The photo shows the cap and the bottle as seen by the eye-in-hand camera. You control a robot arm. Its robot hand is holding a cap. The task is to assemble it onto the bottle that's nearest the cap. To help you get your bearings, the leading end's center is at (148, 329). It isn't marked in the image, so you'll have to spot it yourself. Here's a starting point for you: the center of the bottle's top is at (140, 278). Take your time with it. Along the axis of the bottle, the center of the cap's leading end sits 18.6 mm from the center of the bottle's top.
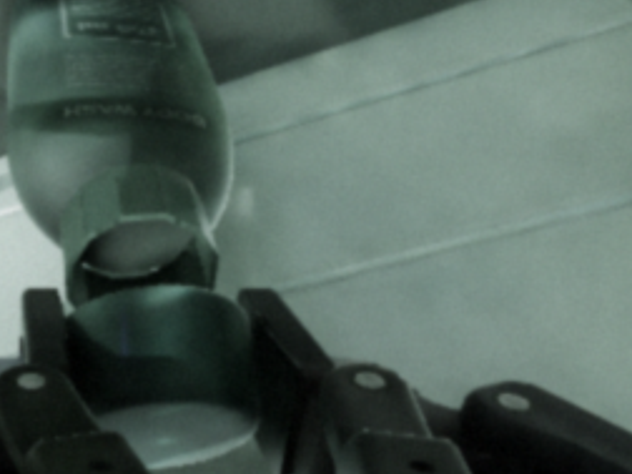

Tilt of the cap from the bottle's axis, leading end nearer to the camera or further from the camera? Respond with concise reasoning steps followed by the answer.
Leading end at (148, 329)
20 mm back along its center line: (158, 421)
If it were straight, that would be at (163, 402)
The difference has a component of 23.0 px further from the camera
At about 3.66 px/mm, that's 23.0 / 3.66 = 6.3 mm
Its back end leans asin(6.3 / 20) = 18° that way, so its leading end points nearer to the camera
Answer: Nearer
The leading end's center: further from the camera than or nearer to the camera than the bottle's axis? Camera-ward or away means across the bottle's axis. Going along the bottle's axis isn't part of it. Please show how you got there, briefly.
Leading end at (148, 329), bottle at (140, 278)
Gap along the axis ≈ 18.6 mm
Pushed straight on, it lands at (137, 271)
Its miss has a component of 6.6 px nearer to the camera
Scale that way ≈ 3.68 px/mm
Offset = 6.6 / 3.68 = 1.8 mm
Answer: Nearer
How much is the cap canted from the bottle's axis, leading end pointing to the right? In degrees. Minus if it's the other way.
+4
